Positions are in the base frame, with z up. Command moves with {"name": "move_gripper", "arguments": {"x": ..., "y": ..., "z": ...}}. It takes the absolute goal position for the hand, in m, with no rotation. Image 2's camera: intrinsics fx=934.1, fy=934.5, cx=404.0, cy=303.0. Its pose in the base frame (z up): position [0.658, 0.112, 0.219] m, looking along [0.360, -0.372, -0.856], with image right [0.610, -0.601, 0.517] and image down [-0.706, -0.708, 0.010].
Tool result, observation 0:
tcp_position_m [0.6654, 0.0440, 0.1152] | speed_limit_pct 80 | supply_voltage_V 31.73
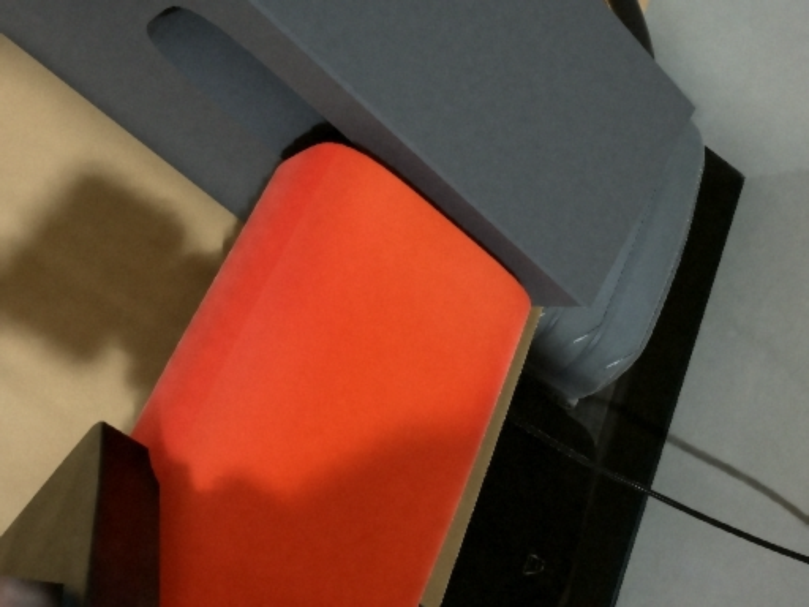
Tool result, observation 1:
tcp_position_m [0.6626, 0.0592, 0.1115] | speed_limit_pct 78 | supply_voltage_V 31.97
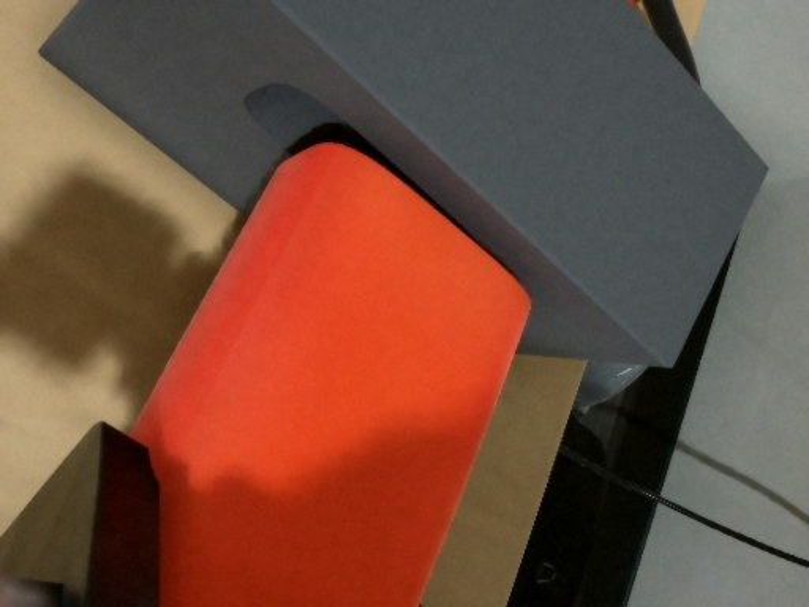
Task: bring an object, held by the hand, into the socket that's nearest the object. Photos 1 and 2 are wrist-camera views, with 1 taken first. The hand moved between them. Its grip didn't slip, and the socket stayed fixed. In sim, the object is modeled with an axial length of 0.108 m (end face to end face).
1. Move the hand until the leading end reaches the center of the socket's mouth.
{"name": "move_gripper", "arguments": {"x": 0.6659, "y": 0.0671, "z": 0.1061}}

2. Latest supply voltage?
31.97 V

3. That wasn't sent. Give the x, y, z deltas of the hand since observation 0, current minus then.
[-0.0028, 0.0152, -0.0037]
